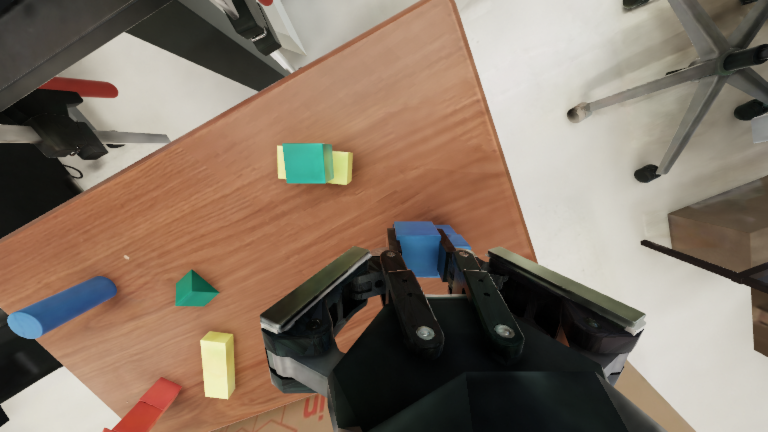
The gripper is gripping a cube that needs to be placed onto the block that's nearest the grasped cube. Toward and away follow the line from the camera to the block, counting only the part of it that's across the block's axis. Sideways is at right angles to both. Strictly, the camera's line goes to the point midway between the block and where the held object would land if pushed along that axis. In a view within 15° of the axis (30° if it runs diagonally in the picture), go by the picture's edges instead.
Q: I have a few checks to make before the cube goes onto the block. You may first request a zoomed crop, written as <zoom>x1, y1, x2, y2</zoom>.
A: <zoom>320, 120, 550, 350</zoom>
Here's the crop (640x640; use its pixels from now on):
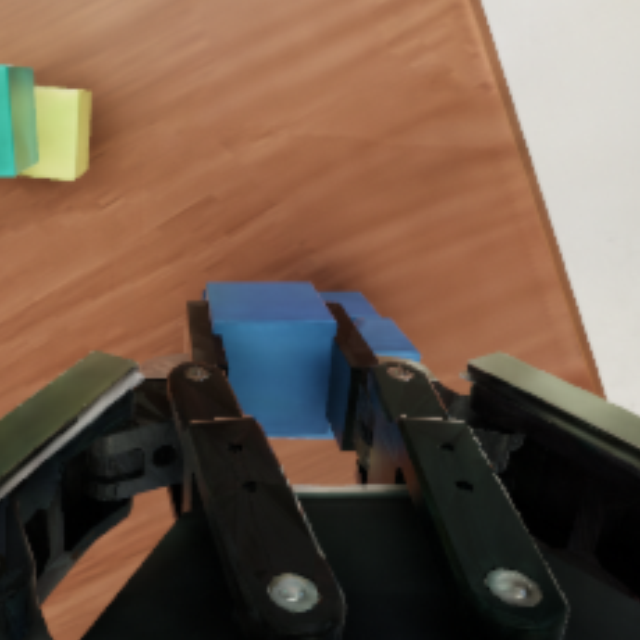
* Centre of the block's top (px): (314, 396)
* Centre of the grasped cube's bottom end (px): (256, 331)
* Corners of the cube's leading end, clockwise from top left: (205, 281), (311, 281), (304, 379), (203, 380)
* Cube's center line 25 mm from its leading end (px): (270, 373)
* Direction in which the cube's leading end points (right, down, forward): [-0.03, -0.31, 0.95]
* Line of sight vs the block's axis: 30°
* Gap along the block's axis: 5 mm
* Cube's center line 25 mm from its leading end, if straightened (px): (267, 370)

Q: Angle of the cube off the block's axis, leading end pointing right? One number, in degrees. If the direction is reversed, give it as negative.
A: -1

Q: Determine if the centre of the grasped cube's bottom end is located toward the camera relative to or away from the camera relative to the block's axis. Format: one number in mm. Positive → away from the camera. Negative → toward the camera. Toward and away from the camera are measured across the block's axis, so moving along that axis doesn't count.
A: -27

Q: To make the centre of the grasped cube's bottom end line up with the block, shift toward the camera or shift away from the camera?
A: Away

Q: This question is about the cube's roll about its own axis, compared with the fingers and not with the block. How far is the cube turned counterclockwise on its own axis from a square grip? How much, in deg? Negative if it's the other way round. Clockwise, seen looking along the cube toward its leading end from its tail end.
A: +1

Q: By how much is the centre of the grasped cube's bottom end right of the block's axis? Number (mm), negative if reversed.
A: -9

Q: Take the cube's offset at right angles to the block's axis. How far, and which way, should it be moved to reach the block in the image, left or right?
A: 9 mm right
